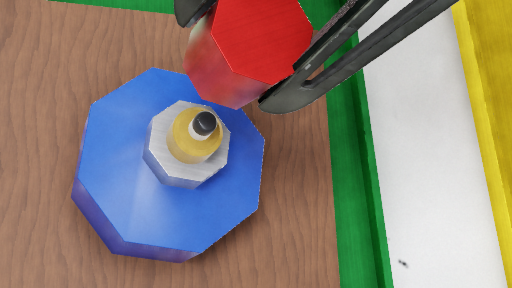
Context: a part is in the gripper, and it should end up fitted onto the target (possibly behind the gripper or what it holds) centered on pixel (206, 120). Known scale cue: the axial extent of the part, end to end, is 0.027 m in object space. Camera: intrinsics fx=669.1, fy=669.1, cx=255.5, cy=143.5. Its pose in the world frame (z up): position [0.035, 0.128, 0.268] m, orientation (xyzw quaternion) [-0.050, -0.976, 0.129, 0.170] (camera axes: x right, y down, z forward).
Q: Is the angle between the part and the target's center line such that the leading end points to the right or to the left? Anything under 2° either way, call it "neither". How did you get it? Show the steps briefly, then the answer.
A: Leading end at (228, 62)
20 mm back along its center line: (253, 40)
If it were straight, that would be at (251, 31)
The difference has a component of 1.8 px to the right
At about 3.98 px/mm, that's 1.8 / 3.98 = 0.5 mm
Its back end leans asin(0.5 / 20) = 1° that way, so its leading end points to the left
=> neither

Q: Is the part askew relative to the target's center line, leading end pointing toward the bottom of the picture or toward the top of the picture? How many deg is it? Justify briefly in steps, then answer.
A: Leading end at (228, 62)
20 mm back along its center line: (253, 40)
If it were straight, that would be at (251, 31)
The difference has a component of 8.1 px toward the bottom of the picture
At about 3.79 px/mm, that's 8.1 / 3.79 = 2.1 mm
Its back end leans asin(2.1 / 20) = 6° that way, so its leading end points toward the top of the picture
=> Up, 6°

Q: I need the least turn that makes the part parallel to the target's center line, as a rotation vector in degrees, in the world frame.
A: [6, 0, 0]

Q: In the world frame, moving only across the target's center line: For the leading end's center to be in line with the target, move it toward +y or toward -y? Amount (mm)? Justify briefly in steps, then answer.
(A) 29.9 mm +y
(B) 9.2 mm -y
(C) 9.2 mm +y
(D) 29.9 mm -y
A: Move to the right ≈ -0.1 mm, along [-0.99, 0.15, 0.00]
Move toward the bottom of the picture ≈ 9.3 mm, along [0.15, 0.99, 0.00]
y: -0.1 × 0.15 + 9.3 × 0.99 = 9.2 mm
=> C

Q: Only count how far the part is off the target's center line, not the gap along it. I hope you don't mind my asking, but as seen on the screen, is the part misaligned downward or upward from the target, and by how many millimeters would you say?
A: Upward, 9.3 mm

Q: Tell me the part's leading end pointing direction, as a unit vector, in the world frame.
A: [0.01, -0.11, -0.99]

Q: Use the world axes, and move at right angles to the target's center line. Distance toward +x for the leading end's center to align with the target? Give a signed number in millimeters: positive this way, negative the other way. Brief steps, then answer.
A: Move to the right ≈ -0.1 mm, along [-0.99, 0.15, 0.00]
Move toward the bottom of the picture ≈ 9.3 mm, along [0.15, 0.99, 0.00]
x: -0.1 × -0.99 + 9.3 × 0.15 = 1.5 mm
=> 1.5

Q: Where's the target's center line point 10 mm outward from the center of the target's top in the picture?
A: (215, 110)

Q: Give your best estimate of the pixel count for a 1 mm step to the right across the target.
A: 3.3

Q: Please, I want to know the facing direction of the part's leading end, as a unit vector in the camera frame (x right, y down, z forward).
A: [-0.34, 0.16, 0.93]

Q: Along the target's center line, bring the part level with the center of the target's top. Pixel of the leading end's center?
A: (207, 91)

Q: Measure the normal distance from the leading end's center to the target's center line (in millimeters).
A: 9.3 mm

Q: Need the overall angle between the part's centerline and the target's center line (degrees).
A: 6°
